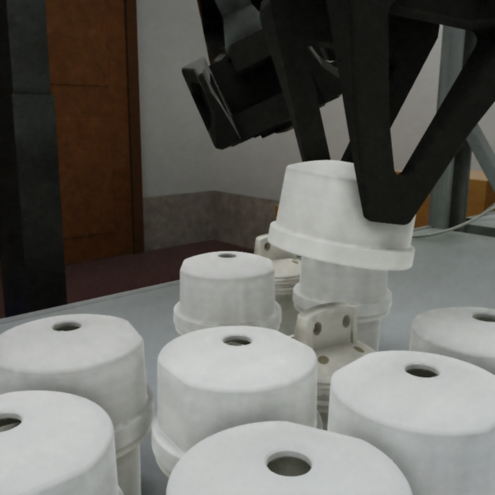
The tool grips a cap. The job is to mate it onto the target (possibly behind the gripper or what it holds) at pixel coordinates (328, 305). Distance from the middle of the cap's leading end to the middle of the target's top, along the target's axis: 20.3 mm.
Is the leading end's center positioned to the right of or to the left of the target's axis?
Right
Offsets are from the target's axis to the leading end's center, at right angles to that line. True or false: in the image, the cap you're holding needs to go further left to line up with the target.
True
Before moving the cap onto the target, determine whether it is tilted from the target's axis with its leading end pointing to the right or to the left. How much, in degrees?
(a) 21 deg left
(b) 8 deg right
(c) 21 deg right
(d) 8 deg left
d
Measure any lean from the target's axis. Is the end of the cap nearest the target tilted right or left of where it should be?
left
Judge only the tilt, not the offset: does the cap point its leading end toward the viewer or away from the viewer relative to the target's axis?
Toward
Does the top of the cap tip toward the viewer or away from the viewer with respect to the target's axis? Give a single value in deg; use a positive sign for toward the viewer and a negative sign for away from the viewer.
-4
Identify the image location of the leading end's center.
(338, 251)
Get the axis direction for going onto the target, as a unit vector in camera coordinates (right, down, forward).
[-0.01, 0.98, 0.22]
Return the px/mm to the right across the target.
2.8
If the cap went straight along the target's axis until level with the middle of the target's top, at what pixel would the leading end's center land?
(336, 306)
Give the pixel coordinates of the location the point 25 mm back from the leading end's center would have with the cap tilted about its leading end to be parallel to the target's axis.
(341, 180)
